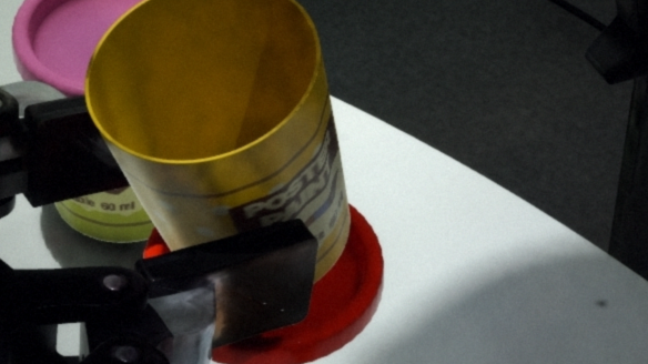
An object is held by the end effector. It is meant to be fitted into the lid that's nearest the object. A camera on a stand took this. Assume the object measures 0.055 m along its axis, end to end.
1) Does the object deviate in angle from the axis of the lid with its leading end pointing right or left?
Right
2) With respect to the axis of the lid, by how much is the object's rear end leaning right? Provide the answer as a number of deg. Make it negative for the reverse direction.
-12
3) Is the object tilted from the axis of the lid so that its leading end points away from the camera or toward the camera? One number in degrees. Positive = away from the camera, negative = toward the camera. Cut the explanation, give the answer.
+9
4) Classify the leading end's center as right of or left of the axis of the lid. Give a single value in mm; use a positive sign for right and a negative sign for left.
+0.3
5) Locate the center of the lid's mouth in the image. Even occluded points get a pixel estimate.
(263, 258)
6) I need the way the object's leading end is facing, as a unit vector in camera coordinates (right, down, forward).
[0.18, 0.61, 0.77]
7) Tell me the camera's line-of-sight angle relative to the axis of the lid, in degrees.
44 degrees
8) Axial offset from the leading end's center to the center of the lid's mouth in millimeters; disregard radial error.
6.6 mm
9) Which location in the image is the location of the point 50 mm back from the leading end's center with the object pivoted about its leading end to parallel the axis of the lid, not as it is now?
(264, 53)
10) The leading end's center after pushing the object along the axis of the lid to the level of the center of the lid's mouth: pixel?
(264, 256)
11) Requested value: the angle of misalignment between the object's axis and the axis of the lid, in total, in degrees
15 degrees
